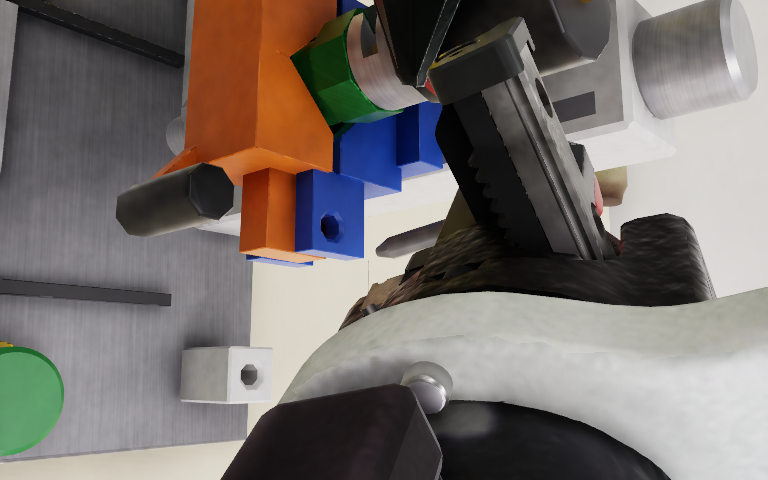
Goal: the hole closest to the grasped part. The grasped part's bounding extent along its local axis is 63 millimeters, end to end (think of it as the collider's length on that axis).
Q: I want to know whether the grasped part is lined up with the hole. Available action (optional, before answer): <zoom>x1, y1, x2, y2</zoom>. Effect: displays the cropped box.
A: <zoom>270, 140, 470, 340</zoom>
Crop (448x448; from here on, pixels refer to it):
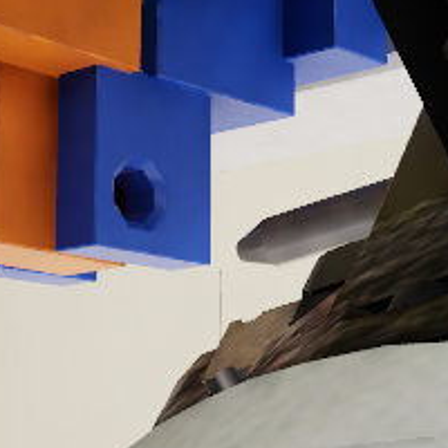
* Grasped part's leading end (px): (239, 252)
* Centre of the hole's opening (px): (140, 193)
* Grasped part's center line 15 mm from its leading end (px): (343, 220)
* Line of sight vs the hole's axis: 45 degrees
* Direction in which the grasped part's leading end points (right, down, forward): [-0.86, 0.28, 0.44]
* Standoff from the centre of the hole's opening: 14 mm
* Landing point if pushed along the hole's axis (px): (161, 264)
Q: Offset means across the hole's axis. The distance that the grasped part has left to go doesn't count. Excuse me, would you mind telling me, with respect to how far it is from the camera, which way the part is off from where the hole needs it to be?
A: Too far from the camera
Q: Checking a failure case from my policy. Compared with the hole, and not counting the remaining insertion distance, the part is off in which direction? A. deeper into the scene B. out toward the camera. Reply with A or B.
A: A
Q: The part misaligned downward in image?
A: Yes
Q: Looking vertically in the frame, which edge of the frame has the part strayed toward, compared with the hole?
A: The bottom edge
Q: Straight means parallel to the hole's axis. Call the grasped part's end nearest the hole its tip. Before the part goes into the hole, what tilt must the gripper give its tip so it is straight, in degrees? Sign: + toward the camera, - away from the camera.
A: -15°
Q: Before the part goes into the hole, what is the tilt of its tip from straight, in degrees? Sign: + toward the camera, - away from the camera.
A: +15°
